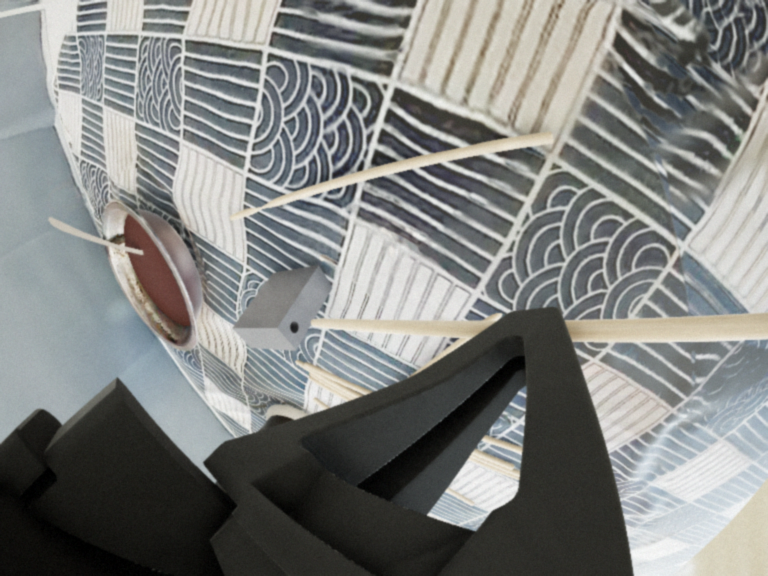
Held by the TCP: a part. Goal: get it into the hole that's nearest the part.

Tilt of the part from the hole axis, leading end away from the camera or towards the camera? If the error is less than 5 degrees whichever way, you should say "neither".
away
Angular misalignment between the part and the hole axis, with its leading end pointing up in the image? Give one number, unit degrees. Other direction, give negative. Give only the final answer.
2
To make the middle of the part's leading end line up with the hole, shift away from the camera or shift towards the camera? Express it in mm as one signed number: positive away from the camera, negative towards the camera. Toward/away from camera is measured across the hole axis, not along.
-4.7
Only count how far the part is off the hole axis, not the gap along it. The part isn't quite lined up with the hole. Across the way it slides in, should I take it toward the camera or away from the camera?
toward
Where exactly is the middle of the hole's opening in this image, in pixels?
[294, 327]
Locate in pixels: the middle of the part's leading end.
[313, 322]
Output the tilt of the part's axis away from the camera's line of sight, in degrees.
26 degrees
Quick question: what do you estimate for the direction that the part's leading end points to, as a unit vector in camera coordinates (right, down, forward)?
[-0.61, 0.06, 0.79]
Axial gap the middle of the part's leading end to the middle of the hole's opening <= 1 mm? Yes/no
no
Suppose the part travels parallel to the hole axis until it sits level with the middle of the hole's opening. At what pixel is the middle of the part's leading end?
[300, 323]
